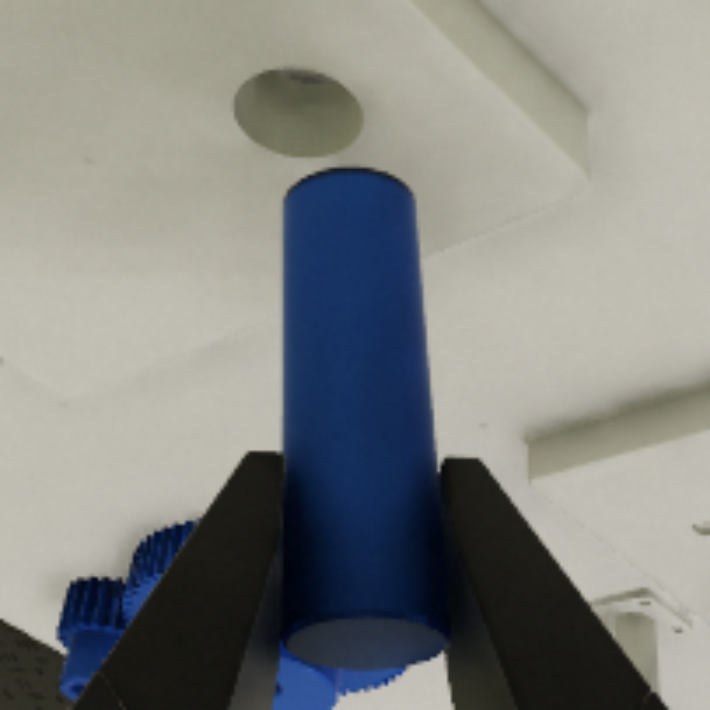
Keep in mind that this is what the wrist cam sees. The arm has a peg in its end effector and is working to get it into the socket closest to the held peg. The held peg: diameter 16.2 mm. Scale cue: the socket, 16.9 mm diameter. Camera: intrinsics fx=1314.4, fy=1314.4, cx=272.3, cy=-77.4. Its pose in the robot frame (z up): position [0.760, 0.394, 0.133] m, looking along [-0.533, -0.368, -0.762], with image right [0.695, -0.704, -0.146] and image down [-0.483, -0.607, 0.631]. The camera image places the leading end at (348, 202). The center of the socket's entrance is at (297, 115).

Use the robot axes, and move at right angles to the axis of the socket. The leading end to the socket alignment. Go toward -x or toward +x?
-x
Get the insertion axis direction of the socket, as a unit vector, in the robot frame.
[0.00, 0.00, -1.00]
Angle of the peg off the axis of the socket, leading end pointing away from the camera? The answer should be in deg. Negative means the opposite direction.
-4
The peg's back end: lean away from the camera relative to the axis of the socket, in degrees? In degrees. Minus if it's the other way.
4
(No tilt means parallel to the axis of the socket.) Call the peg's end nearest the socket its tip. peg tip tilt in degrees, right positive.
-8
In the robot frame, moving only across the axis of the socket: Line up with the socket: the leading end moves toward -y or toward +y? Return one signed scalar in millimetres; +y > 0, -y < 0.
6.2
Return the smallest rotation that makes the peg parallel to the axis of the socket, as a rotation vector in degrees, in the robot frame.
[-9, -2, 0]
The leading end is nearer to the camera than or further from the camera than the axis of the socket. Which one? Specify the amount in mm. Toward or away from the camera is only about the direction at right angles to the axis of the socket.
Further, 0.2 mm
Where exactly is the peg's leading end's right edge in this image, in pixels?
(415, 205)
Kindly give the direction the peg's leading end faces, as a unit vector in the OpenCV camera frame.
[0.01, -0.70, 0.71]
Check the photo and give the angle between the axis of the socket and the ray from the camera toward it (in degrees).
48°
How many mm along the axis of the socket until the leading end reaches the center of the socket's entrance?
12.4 mm
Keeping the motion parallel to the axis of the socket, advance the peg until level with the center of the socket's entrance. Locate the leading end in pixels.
(358, 126)
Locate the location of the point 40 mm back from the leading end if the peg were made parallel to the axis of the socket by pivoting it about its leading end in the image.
(307, 525)
